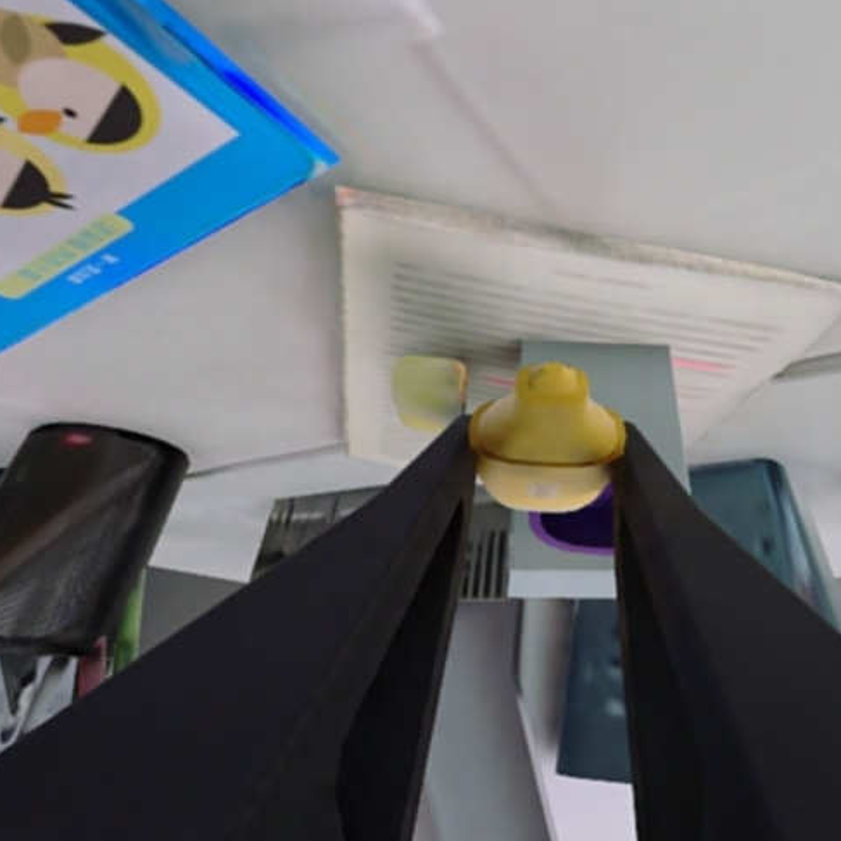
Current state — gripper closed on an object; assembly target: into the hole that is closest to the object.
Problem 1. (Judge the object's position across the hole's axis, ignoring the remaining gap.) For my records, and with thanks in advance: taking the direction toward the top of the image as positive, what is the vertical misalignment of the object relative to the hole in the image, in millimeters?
+3.5 mm
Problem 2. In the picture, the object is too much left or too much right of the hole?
Too much left
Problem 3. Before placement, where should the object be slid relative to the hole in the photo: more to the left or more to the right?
It should be slid more to the right.
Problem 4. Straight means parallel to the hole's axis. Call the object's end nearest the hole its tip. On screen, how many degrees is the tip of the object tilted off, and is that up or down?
7.7°, up
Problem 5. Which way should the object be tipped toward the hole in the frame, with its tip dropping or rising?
dropping
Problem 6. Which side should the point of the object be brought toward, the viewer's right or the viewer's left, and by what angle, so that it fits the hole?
The viewer's left, 2.6°
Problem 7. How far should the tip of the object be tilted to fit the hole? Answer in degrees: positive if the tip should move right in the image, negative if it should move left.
-2.6°
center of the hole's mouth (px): (599, 512)
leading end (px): (541, 487)
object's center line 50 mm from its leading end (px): (545, 453)
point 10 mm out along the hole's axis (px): (604, 503)
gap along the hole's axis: 9.5 mm
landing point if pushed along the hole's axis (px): (539, 497)
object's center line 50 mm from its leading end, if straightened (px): (557, 417)
